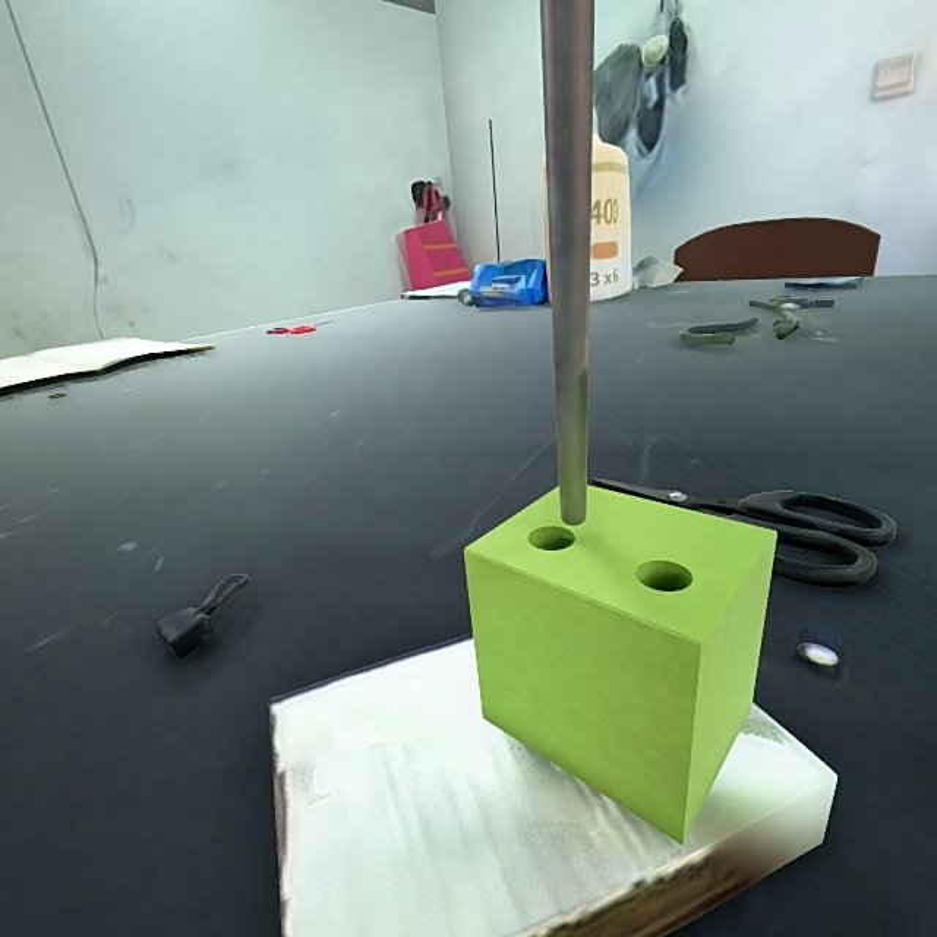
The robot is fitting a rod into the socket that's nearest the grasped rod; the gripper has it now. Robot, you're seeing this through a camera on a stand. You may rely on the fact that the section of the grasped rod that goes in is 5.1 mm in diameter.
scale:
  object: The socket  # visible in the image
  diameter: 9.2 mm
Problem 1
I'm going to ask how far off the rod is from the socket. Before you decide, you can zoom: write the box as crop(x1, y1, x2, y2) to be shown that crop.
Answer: crop(460, 400, 680, 620)
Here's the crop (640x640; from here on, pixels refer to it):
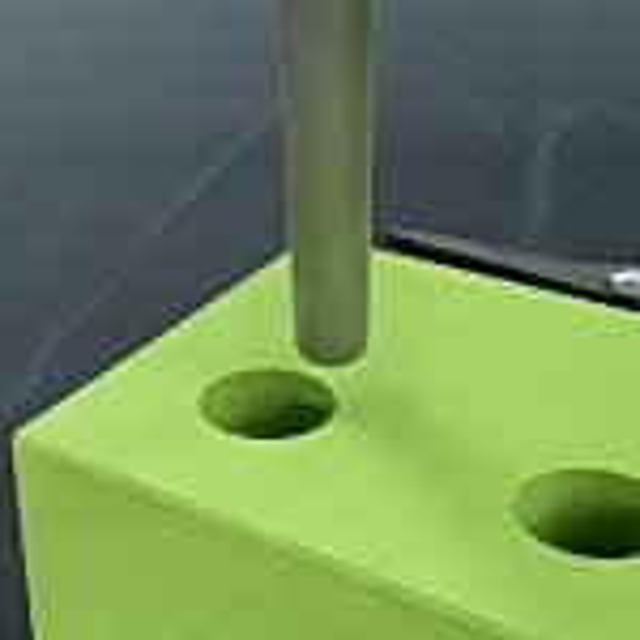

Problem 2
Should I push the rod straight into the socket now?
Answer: No. Tilt the rod's tail end 23.9° farther from the camera, pivoting on its leading end. Move the rod 4.3 mm left and 3.1 mm closer to the camera. Then slide it straight in.

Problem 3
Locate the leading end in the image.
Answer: (331, 338)

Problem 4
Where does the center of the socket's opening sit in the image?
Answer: (267, 402)

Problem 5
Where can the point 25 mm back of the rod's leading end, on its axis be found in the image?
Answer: (329, 59)

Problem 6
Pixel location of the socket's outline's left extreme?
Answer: (197, 403)

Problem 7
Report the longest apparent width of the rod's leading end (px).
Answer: 76 px

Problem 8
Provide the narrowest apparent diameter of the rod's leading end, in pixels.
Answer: 59 px

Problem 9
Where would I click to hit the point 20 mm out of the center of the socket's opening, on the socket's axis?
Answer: (256, 119)

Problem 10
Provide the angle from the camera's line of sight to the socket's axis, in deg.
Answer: 59.4°

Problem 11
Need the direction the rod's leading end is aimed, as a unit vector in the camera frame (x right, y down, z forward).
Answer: [0.15, 0.68, 0.72]

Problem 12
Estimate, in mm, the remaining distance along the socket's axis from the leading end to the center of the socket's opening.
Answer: 3.0 mm

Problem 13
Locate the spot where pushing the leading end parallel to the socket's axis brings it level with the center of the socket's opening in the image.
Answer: (331, 378)
